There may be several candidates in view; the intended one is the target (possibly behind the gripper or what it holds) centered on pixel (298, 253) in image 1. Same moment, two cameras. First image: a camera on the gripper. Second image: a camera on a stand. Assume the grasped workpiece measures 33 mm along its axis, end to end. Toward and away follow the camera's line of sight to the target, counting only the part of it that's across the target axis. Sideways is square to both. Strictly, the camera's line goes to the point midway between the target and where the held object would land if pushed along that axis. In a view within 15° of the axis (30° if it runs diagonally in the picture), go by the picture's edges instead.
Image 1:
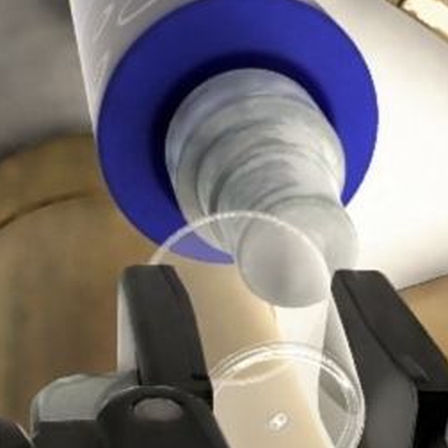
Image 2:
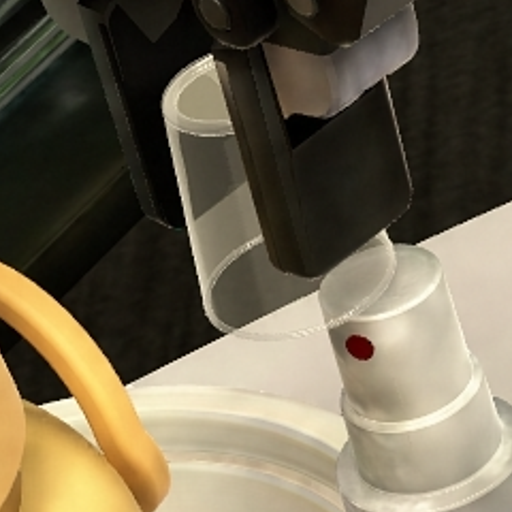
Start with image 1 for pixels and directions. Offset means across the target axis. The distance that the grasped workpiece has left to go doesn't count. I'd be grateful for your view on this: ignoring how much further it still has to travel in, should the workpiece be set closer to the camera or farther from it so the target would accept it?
closer

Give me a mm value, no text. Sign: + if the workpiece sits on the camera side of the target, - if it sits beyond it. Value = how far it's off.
-2.1

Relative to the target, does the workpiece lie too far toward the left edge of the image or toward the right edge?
It lies too far toward the left edge.
